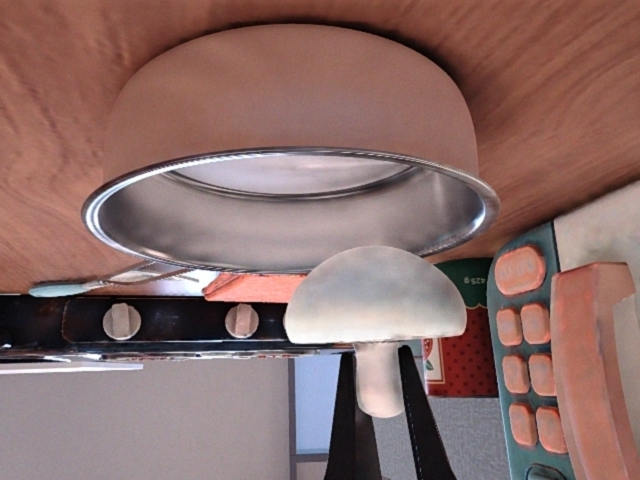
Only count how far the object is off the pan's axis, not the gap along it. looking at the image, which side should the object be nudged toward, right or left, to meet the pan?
left
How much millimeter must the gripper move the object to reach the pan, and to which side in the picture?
19 mm to the left
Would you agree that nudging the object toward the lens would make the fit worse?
No
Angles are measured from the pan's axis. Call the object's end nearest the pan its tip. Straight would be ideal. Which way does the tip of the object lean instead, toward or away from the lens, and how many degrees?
Toward the lens, 5°
